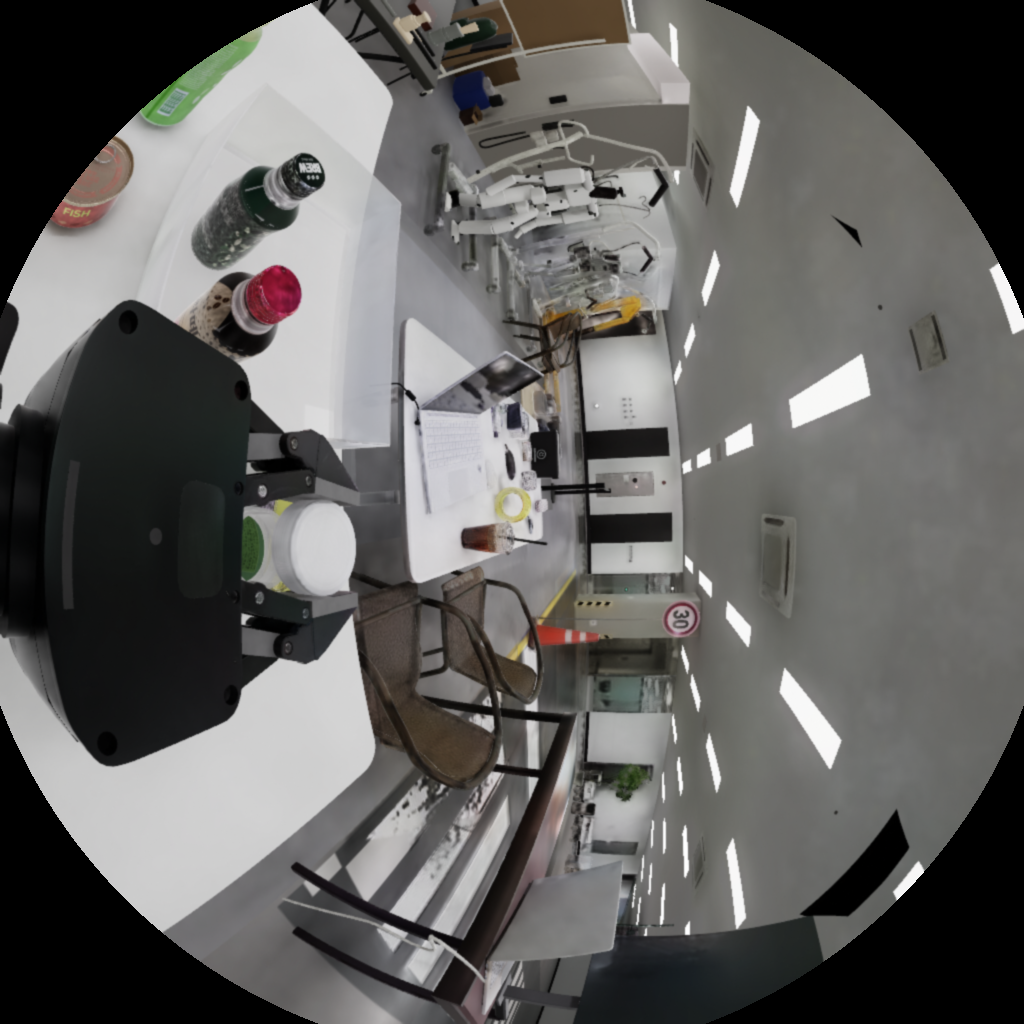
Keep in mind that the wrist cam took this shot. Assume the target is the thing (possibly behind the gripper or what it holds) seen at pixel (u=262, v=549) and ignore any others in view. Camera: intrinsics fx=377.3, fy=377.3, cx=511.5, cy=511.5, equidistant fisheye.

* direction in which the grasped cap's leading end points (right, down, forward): [-0.96, 0.03, 0.28]
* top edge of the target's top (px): [264, 507]
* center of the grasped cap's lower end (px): [307, 547]
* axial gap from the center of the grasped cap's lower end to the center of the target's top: 18 mm
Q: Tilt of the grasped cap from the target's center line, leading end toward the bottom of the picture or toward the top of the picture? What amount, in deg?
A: 0°
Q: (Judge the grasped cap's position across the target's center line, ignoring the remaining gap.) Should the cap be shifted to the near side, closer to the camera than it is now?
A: Yes
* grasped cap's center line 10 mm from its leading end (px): [323, 548]
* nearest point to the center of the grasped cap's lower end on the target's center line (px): [287, 550]
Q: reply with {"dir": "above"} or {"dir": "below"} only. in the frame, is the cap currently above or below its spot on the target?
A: {"dir": "above"}
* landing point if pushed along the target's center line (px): [281, 546]
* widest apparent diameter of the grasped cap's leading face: 95 px
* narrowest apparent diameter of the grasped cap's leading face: 67 px
